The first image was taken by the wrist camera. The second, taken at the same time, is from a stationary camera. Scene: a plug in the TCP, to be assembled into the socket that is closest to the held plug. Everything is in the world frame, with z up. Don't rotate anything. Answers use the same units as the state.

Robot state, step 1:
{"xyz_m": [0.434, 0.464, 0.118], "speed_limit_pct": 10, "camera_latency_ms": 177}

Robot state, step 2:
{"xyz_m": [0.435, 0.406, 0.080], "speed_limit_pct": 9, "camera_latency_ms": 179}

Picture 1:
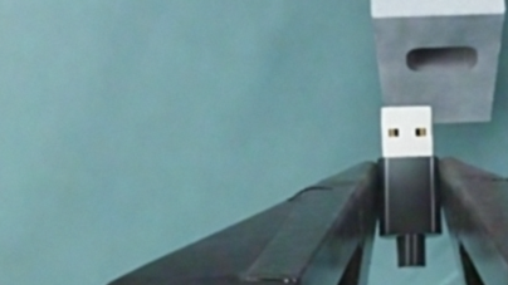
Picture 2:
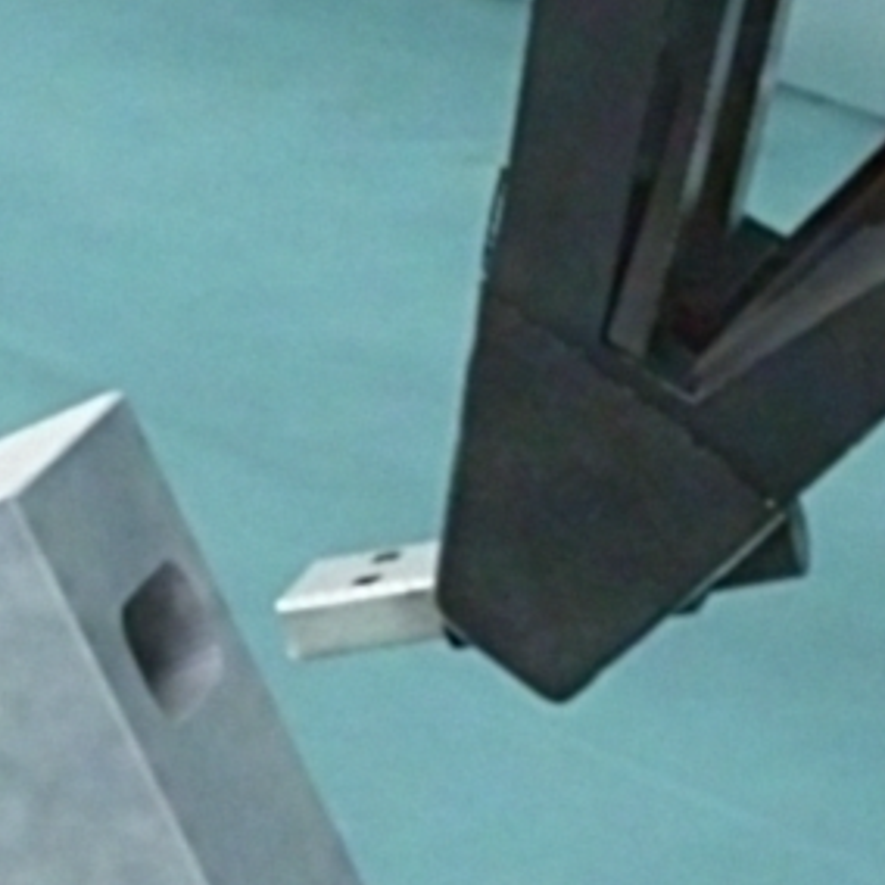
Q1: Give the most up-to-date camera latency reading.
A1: 179 ms

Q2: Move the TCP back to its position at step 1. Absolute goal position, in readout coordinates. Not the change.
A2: [0.434, 0.464, 0.118]

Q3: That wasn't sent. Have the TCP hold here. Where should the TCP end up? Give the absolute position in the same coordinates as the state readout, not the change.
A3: [0.435, 0.406, 0.080]
